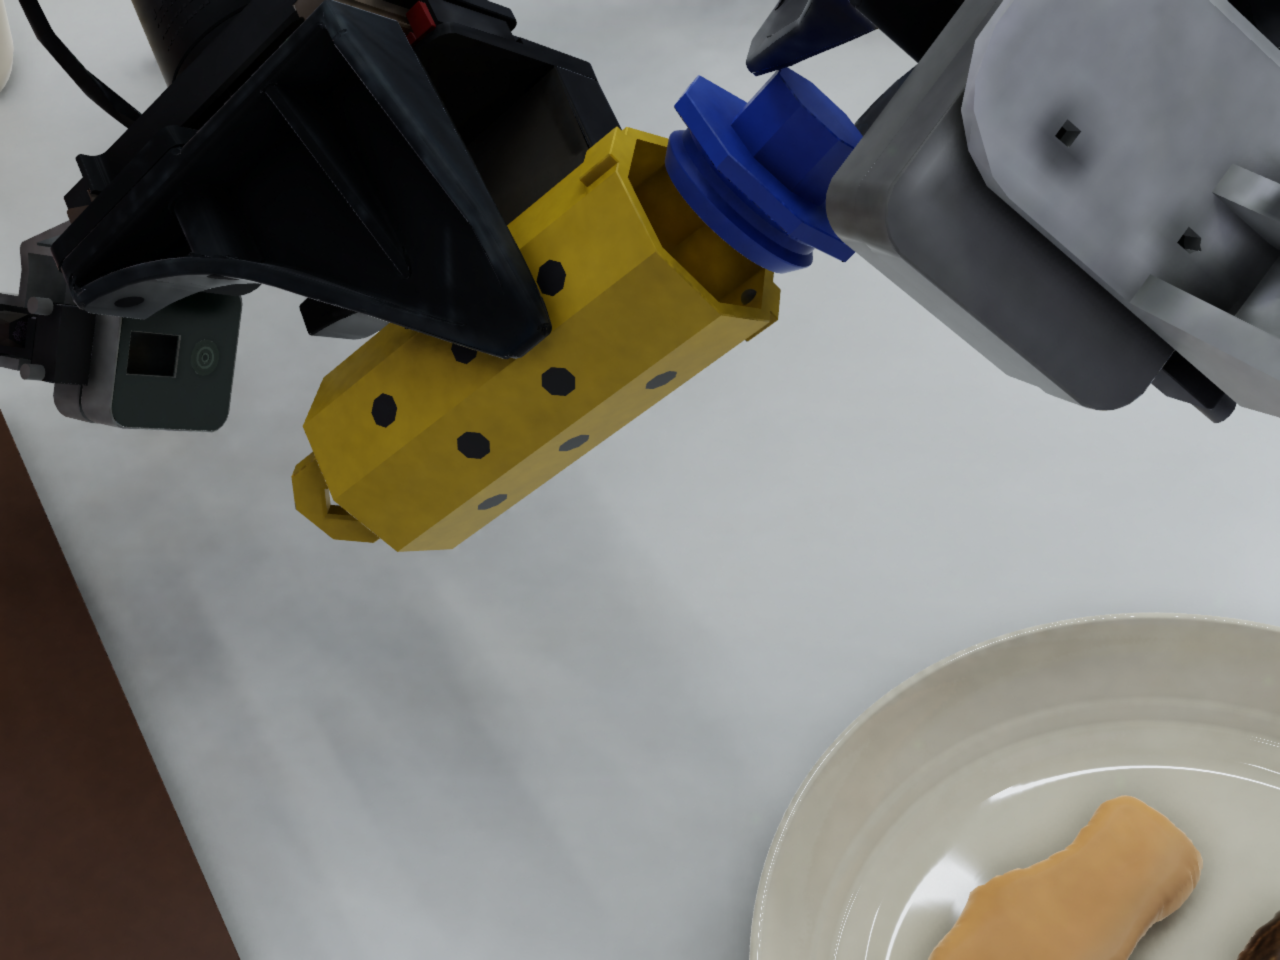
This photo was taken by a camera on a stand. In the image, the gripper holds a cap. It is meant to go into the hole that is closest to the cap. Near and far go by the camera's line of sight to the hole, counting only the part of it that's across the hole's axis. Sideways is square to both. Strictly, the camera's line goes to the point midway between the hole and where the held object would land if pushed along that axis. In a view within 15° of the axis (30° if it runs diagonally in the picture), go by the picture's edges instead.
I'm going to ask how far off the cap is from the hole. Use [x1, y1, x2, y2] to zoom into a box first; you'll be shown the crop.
[560, 70, 870, 380]
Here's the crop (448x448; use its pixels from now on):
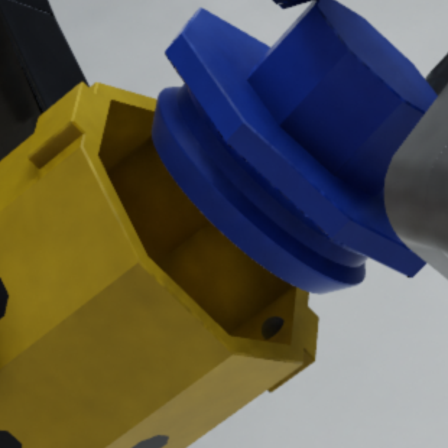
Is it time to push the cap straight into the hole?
Not yet. Tilt the cap's rear end 9.3 degrees toward the bottom of the picture and 6.8 degrees to the near side, pivoting on its leading end. Move the cap 1.9 mm toward the top of the picture and 0.7 mm to the near side. Then slide it straight in.
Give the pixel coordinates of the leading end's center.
(242, 207)
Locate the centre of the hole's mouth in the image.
(201, 222)
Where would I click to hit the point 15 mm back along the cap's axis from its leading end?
(314, 130)
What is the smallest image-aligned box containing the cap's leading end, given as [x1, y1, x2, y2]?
[146, 117, 336, 299]
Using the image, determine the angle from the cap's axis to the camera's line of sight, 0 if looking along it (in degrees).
74.9
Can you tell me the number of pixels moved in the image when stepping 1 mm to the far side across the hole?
2.7
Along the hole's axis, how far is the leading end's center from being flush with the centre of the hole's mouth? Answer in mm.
6.1 mm
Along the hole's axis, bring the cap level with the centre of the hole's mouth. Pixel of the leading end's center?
(210, 231)
